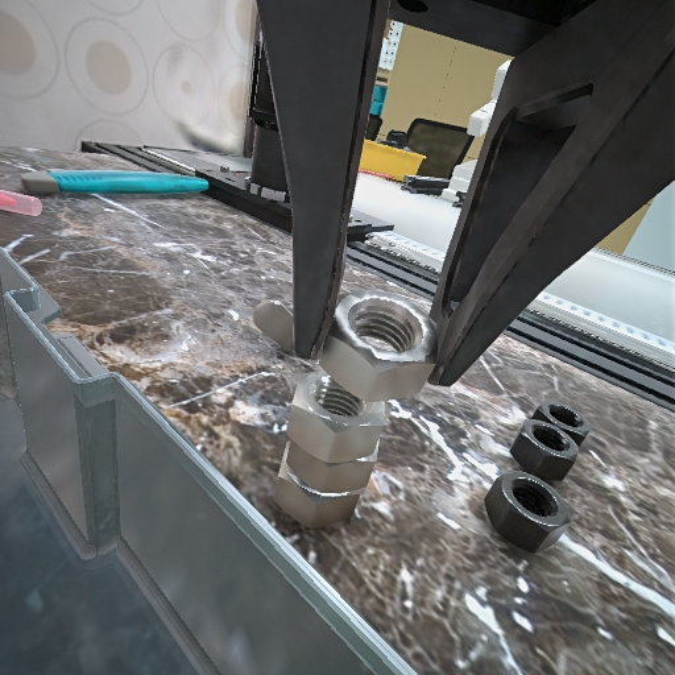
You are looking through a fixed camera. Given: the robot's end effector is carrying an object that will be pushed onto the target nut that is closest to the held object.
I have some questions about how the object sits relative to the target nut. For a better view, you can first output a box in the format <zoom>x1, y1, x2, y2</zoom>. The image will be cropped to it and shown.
<zoom>220, 260, 460, 500</zoom>
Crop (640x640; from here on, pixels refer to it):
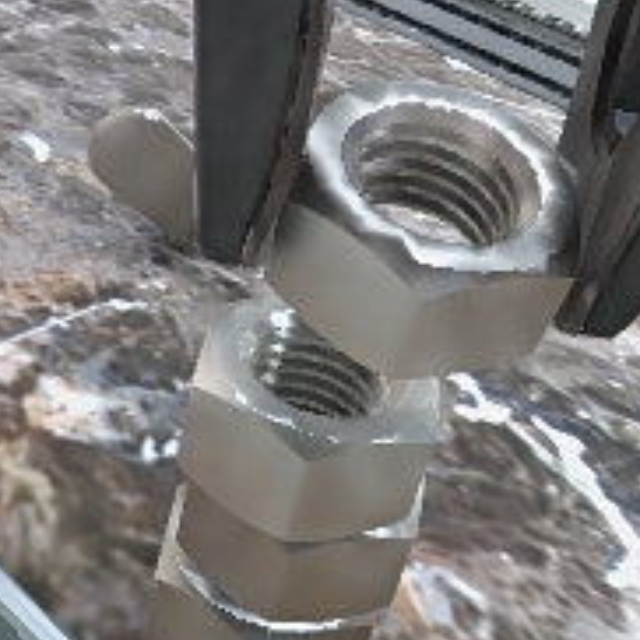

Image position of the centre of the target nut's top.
(324,360)

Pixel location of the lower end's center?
(403,270)

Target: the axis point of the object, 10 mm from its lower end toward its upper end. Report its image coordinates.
(435,190)

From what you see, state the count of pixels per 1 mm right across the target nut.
10.2

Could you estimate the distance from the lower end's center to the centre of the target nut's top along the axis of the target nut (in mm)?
14.5 mm

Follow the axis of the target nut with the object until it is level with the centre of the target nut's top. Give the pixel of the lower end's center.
(364,396)

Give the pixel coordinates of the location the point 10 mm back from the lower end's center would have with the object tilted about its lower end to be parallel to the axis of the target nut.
(433,172)

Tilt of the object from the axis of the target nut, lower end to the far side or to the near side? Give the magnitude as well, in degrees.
far side, 15 degrees

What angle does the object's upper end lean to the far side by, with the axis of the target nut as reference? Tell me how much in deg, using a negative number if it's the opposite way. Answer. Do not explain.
-15

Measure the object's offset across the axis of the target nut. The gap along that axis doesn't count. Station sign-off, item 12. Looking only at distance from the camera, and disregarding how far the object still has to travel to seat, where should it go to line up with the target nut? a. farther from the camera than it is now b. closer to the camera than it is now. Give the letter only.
a

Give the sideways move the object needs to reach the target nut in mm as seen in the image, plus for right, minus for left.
-4.7 mm

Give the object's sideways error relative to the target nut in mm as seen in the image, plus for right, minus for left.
+4.7 mm

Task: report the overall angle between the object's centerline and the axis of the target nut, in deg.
15 degrees
